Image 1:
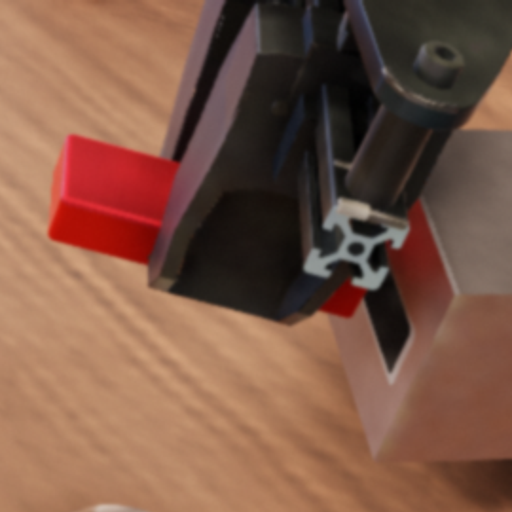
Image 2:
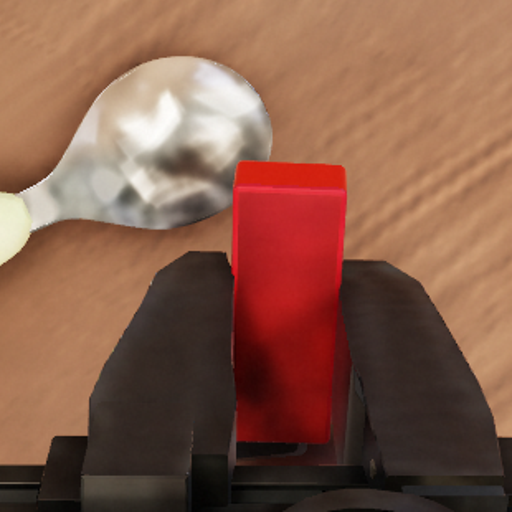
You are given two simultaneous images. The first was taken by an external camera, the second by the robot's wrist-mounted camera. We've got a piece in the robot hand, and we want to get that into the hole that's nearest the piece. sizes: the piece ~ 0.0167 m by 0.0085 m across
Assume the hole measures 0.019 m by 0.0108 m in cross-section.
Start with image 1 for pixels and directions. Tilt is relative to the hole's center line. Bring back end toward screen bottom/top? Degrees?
Toward screen bottom, 15°
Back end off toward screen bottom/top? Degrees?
Toward screen top, 15°
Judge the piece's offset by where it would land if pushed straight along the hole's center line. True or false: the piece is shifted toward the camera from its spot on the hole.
False
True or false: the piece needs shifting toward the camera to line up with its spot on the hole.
True
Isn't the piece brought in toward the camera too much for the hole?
No
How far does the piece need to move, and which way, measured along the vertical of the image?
6.1 mm toward the bottom
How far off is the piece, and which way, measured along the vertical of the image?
6.1 mm toward the top
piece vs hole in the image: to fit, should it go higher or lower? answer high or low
low
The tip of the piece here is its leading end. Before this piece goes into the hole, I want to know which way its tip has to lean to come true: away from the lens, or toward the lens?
Away from the lens
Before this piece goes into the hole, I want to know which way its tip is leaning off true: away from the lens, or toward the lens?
Toward the lens
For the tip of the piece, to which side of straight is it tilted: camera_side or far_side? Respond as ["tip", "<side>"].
["tip", "camera_side"]
